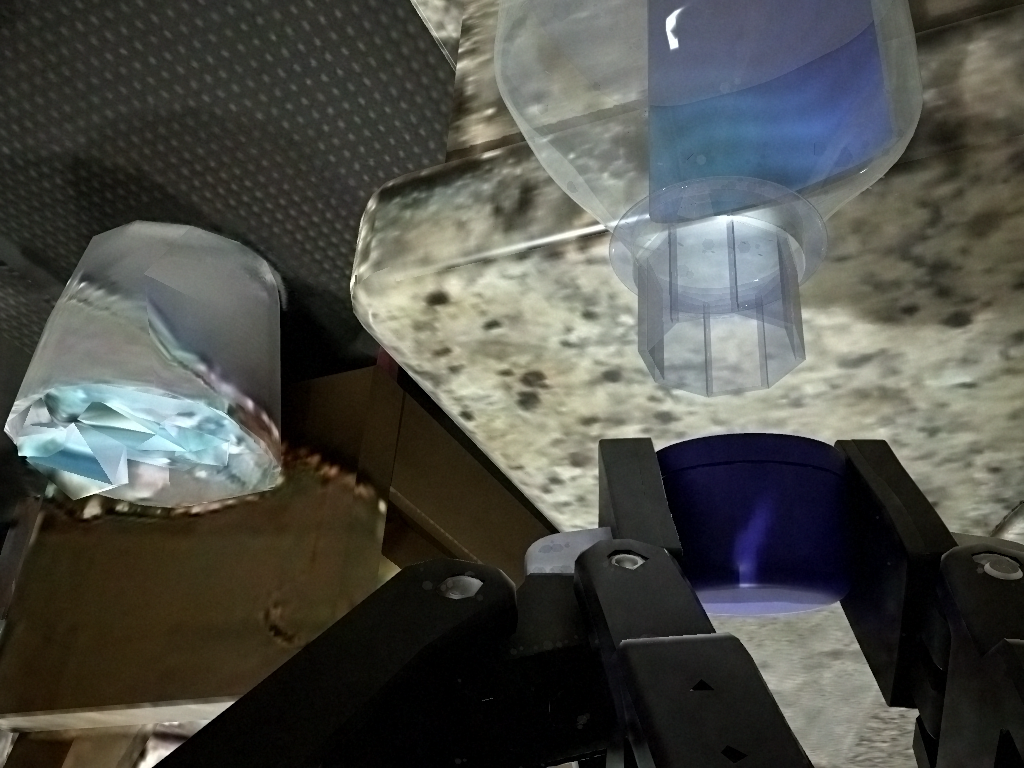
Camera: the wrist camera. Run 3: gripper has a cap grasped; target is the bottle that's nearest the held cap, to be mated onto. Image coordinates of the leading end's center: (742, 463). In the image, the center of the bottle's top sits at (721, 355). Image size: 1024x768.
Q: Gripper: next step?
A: Swing the cap's tail end 10° toward the camera, pivoting on its leading end. Move the cap 2.3 mm left and 14.3 mm toward the camera. Then slide it straight on.
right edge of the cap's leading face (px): (844, 460)
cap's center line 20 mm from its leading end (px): (749, 598)
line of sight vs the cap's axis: 73°
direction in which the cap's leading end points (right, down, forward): [0.03, -0.93, 0.36]
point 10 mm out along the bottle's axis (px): (724, 415)
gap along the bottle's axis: 10.2 mm
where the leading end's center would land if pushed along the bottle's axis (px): (739, 404)
